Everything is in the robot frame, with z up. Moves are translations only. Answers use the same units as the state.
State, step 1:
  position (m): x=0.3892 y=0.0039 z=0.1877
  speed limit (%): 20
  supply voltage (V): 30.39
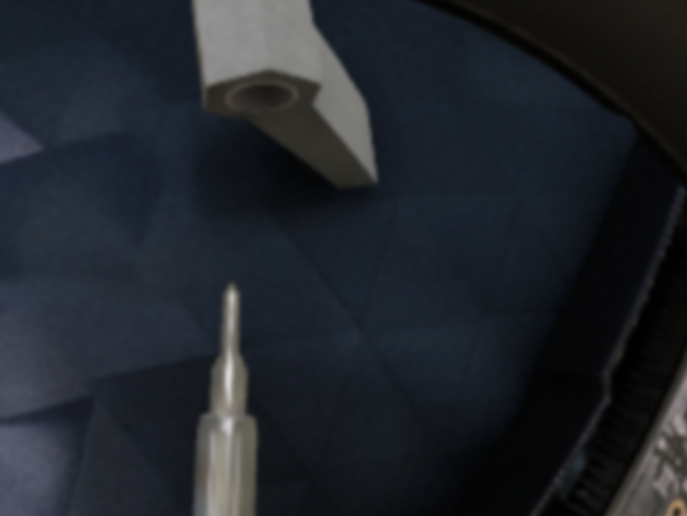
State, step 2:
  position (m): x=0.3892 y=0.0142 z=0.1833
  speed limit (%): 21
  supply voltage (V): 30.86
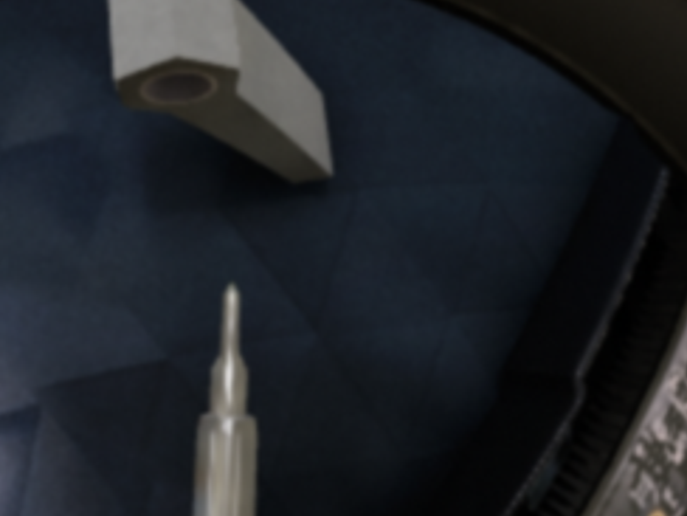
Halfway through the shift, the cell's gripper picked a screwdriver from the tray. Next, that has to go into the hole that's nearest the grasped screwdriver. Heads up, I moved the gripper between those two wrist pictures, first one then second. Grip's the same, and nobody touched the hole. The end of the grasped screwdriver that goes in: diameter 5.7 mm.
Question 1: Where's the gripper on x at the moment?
0.3892 m
